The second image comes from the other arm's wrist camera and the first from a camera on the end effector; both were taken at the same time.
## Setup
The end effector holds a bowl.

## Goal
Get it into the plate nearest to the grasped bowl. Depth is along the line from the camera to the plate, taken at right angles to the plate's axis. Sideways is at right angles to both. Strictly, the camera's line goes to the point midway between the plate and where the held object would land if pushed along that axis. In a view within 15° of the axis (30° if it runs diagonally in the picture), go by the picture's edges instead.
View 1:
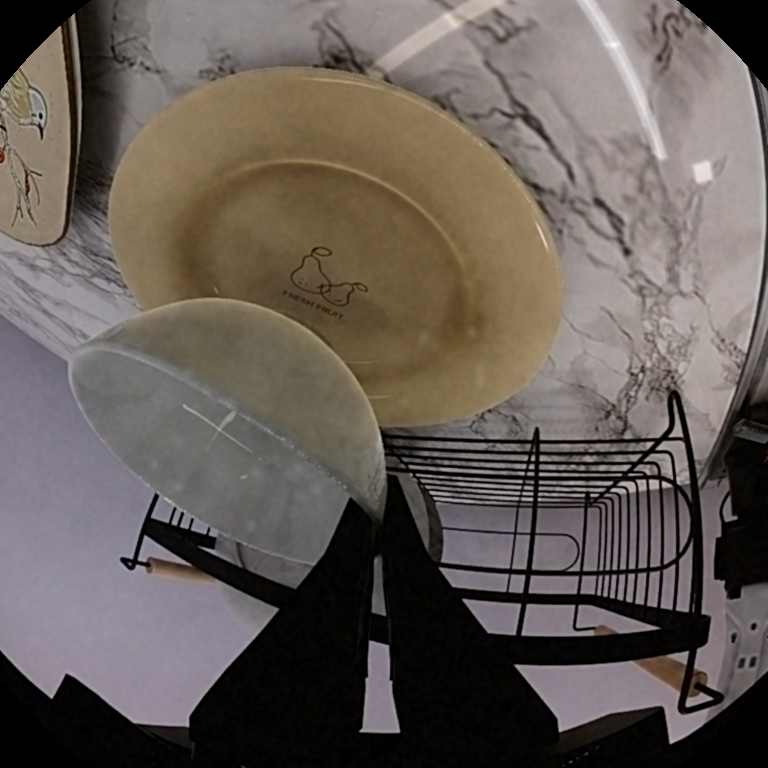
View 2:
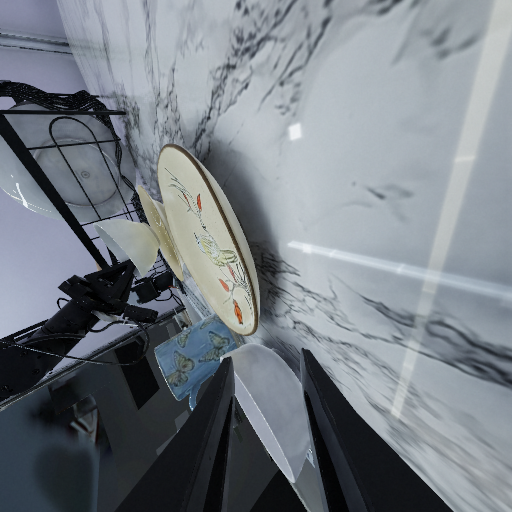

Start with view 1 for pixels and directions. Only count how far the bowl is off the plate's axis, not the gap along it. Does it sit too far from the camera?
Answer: Yes.

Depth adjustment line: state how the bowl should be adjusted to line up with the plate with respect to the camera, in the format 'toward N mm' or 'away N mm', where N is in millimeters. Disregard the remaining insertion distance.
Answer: toward 9.9 mm

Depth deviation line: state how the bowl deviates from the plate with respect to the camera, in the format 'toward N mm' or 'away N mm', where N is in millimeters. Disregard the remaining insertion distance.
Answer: away 9.9 mm

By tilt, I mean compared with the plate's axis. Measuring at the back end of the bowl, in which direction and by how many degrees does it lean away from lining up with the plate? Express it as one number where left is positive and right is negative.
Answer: +9°

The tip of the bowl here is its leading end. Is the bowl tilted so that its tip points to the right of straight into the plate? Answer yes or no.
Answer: yes

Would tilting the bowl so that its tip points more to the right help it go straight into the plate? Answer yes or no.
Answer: no

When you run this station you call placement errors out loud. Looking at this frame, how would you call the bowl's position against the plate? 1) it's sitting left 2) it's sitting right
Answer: 1

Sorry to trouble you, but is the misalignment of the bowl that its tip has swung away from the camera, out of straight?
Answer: Yes

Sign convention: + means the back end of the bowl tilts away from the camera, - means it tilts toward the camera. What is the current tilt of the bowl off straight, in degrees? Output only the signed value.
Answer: -14
